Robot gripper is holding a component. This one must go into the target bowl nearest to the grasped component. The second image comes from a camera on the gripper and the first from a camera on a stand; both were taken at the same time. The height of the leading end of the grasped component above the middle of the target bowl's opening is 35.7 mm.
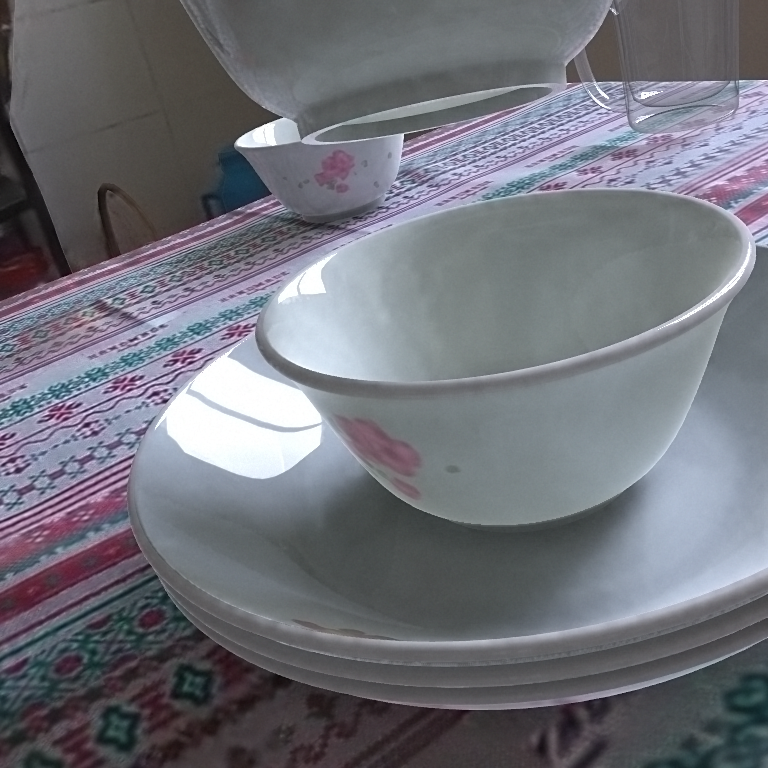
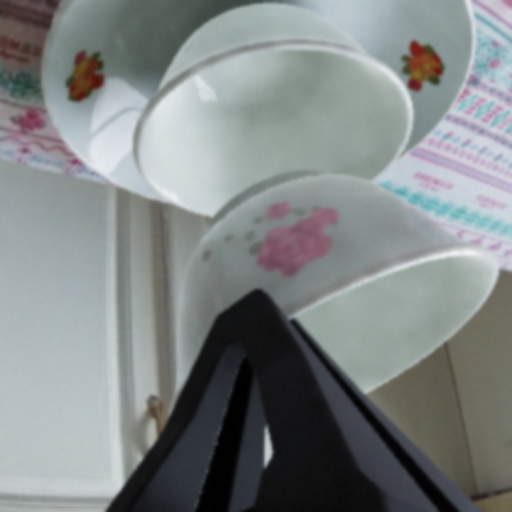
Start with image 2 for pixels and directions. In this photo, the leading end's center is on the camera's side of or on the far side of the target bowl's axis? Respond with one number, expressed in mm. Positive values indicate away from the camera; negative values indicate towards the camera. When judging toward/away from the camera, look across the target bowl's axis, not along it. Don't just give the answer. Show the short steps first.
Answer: Image 2: leading end at (275, 224), target bowl at (276, 148)
Image 1: leading end at (432, 116), target bowl at (492, 268)
Let g be the gap along the axis, d the offset away from image 2's camera, and s the offset to the right in image 2
s ≈ -5.0 mm
In image 2 it looks 25.6 mm out along the axis: 0.8 g + 0.6 d + 0.01 s = 25.6
In image 1 it looks -6.1 mm across the axis (right is positive): 0.97 d + 0.23 s = -6.1
Solving: g = 35.9 mm, d = -5.1 mm
So: -5.1
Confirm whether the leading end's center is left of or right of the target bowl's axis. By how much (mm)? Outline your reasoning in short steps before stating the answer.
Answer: Leading end at (275, 224), target bowl at (276, 148)
Gap along the axis ≈ 35.7 mm
Pushed straight in, it lands at (262, 142)
Its miss has a component of 13.4 px left
Scale that way ≈ 2.65 px/mm
Offset = 13.4 / 2.65 = 5.1 mm
So: 5.1 mm left
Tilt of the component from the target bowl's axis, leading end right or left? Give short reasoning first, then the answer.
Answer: Leading end at (275, 224)
50 mm back along its center line: (339, 350)
If it were straight, that would be at (296, 365)
The difference has a component of 44.8 px right
At about 3.31 px/mm, that's 44.8 / 3.31 = 13.5 mm
Its tail end leans asin(13.5 / 50) = 16° that way, so its leading end points left
So: left
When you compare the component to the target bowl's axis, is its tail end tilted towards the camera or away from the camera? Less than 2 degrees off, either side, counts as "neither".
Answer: towards
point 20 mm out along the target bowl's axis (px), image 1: (475, 181)
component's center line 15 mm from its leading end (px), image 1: (418, 38)
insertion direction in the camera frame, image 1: [0.23, 0.87, 0.44]
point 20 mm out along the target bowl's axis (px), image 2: (284, 191)
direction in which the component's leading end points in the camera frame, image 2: [-0.37, -0.72, 0.58]
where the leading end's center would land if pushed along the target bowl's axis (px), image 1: (465, 280)
